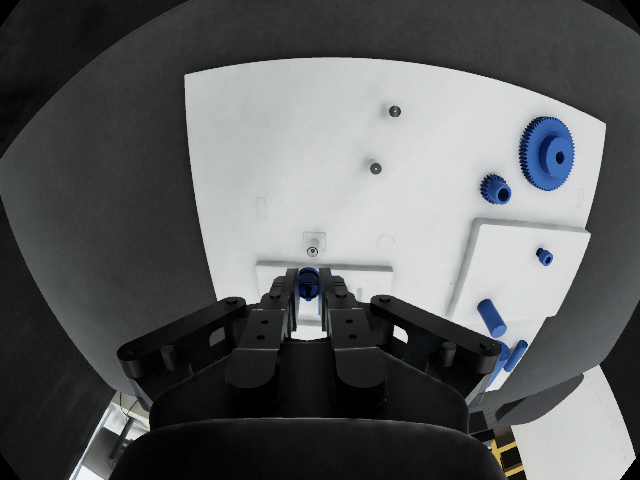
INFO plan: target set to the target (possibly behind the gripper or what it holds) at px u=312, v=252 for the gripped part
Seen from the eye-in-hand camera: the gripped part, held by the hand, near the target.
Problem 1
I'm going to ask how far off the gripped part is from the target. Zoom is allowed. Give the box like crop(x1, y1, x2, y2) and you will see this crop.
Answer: crop(270, 220, 370, 320)
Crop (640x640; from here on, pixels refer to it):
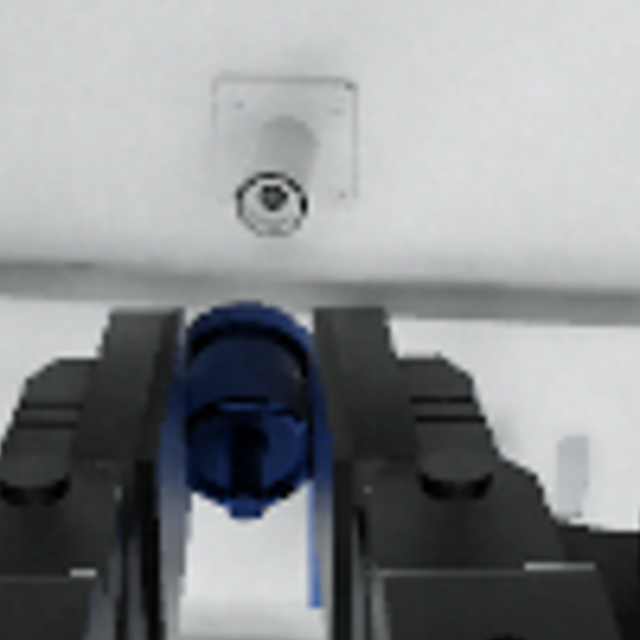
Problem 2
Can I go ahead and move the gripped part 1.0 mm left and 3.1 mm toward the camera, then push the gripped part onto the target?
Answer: Not yet. That move goes the wrong way. Swing the gripped part's back end 7° left, pivoting on its leading end. Shift the gripped part 1.0 mm left and 3.1 mm away from the camera. Then slide it straight on.
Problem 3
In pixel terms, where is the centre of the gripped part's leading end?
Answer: (245, 360)
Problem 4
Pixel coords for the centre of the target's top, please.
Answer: (270, 207)
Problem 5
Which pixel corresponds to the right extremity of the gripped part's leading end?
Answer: (317, 371)
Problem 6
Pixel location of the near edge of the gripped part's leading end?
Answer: (259, 300)
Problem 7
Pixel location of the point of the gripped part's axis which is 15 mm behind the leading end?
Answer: (244, 457)
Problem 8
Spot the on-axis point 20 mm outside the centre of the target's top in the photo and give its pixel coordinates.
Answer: (249, 297)
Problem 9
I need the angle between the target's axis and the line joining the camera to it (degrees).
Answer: 30°
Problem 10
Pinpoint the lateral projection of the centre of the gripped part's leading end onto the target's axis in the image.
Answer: (229, 383)
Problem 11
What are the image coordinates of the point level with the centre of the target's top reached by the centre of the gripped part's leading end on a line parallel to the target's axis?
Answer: (284, 186)
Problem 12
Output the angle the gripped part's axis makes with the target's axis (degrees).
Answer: 7°
